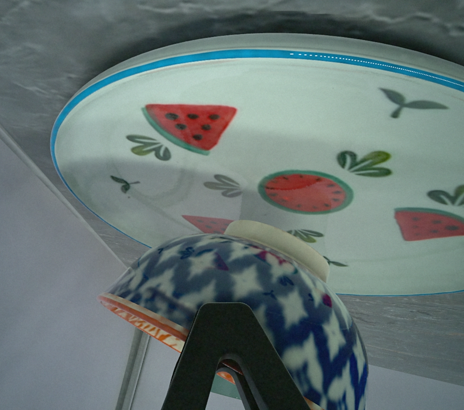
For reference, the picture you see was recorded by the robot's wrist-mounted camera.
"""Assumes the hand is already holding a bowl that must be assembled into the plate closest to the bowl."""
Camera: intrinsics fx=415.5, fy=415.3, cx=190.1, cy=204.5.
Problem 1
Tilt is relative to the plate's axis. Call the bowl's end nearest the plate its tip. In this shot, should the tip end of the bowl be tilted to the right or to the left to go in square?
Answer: It should be tilted to the left.
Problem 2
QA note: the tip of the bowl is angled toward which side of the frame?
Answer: Right
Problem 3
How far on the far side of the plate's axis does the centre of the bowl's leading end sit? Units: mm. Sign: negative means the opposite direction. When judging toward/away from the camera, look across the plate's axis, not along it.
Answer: +8.7
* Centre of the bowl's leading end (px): (277, 248)
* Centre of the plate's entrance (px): (281, 226)
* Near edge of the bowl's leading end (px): (281, 227)
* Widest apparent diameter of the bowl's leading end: 111 px
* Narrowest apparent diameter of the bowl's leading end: 37 px
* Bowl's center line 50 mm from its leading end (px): (229, 350)
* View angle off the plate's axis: 67 degrees
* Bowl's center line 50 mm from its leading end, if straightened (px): (259, 362)
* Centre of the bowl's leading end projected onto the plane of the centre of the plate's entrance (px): (280, 233)
